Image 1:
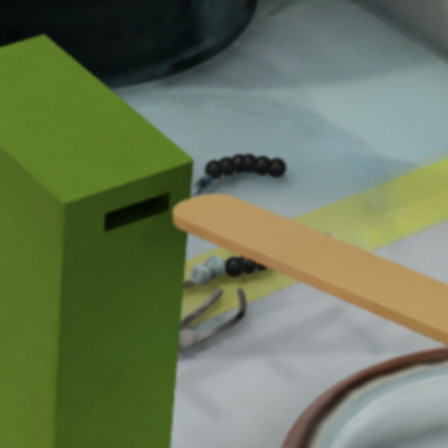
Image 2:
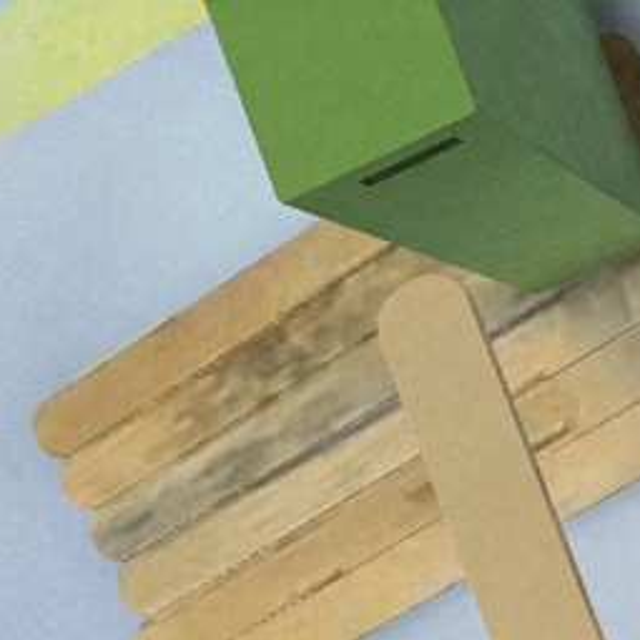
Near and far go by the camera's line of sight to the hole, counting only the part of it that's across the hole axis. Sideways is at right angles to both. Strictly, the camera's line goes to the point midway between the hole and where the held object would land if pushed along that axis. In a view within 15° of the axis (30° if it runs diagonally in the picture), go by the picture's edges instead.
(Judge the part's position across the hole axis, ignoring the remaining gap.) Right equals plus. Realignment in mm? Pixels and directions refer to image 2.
4 mm

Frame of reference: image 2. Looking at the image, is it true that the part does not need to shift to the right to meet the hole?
No

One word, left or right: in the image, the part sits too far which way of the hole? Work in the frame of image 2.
left

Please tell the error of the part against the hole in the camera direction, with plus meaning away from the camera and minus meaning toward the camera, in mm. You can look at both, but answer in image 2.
-9 mm

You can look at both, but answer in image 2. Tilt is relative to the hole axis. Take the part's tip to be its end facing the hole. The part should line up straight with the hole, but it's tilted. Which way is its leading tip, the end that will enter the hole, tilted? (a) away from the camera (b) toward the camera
a
